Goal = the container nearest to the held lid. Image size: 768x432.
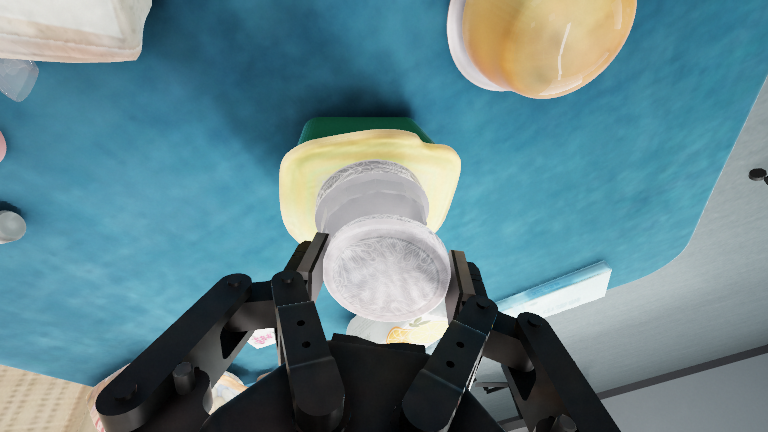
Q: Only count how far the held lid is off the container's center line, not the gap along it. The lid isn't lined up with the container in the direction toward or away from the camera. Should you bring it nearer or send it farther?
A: Nearer

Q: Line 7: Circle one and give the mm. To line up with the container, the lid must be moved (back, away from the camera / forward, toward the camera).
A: Forward, toward the camera, 8 mm

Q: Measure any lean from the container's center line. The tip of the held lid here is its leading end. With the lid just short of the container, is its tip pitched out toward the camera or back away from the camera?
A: Back away from the camera

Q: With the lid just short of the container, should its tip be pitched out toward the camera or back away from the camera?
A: Out toward the camera

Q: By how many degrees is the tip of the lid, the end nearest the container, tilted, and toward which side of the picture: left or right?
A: 12° to the right

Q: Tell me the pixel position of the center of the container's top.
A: [375, 229]

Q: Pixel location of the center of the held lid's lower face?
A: [387, 266]

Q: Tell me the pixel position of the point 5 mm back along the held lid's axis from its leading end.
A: [386, 272]

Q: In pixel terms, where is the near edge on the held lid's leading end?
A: [380, 213]

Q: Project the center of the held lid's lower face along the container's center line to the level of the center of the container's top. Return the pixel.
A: [381, 238]
